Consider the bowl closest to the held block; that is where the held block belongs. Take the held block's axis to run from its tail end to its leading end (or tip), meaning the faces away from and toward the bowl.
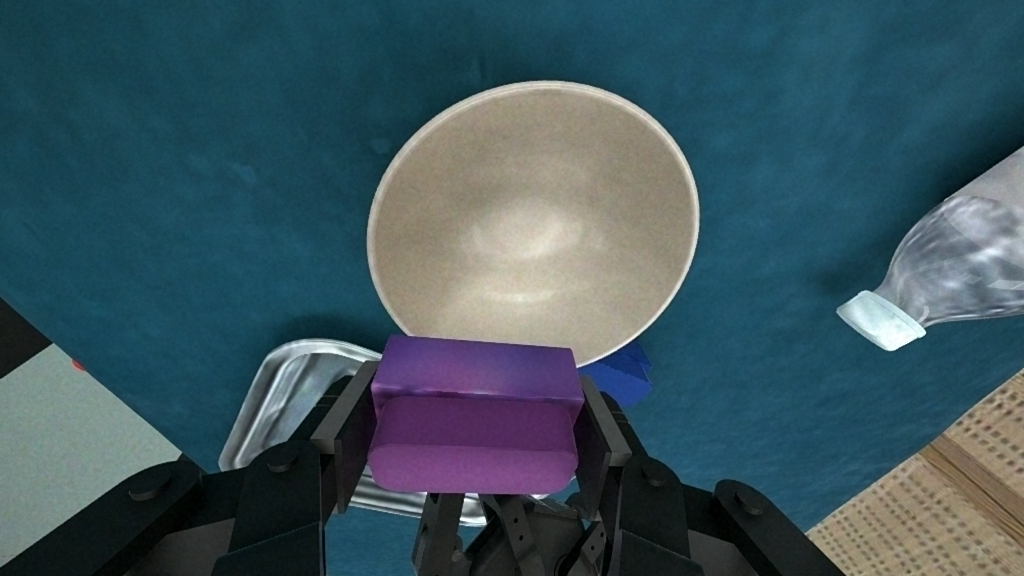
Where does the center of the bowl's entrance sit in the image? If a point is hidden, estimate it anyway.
(536, 271)
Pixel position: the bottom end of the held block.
(480, 369)
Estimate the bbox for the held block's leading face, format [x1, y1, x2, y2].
[389, 331, 572, 400]
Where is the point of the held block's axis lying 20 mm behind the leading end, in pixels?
(476, 419)
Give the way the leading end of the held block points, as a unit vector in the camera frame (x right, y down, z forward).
[-0.02, -0.59, 0.81]
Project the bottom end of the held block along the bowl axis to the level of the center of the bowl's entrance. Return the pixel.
(479, 330)
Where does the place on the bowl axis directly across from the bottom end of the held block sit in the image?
(546, 306)
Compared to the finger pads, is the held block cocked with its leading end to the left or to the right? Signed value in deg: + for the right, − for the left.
0
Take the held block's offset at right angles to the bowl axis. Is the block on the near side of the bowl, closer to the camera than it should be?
No
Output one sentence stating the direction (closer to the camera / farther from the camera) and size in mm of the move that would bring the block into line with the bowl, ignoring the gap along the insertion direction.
Move it 26 mm closer to the camera.
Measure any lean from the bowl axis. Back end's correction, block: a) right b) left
a
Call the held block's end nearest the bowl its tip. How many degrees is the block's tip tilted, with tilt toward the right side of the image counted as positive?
4°
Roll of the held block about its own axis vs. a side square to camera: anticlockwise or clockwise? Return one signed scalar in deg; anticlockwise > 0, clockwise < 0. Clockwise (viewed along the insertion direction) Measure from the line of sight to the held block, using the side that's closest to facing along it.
-1
